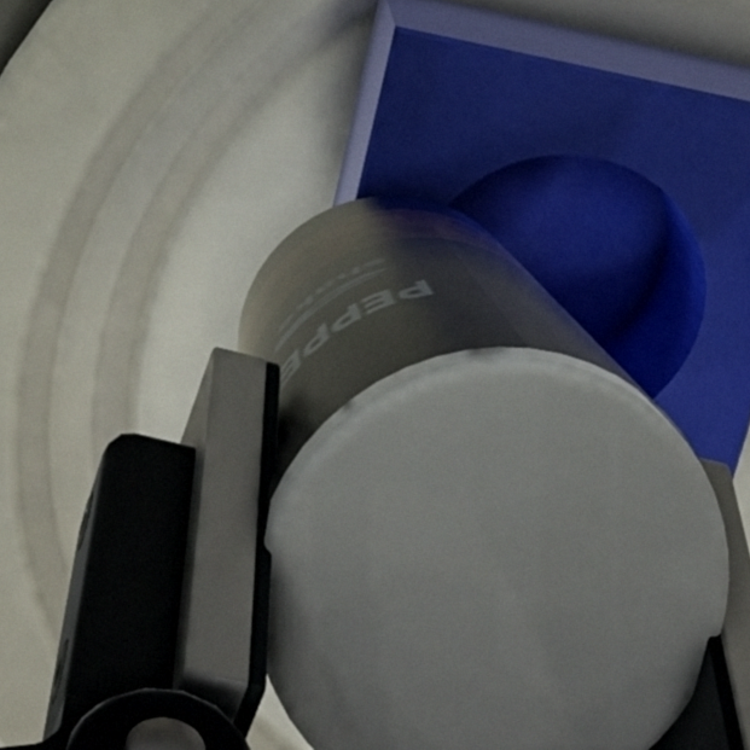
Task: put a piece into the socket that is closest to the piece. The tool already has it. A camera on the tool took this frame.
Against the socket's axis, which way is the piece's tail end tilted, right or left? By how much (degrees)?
4.9 degrees right

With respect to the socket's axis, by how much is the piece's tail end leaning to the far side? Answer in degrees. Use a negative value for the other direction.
-8.3

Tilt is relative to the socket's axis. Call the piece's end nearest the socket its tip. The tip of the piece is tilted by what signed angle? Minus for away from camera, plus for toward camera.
-8.3°
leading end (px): [387, 341]
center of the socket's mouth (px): [557, 300]
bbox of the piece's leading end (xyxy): [237, 194, 533, 484]
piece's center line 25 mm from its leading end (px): [410, 391]
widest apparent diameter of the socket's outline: 305 px
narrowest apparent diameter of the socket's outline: 278 px
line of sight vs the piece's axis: 15.0 degrees
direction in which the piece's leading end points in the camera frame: [-0.18, -0.13, 0.97]
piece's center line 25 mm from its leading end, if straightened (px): [401, 423]
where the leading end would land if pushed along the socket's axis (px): [385, 325]
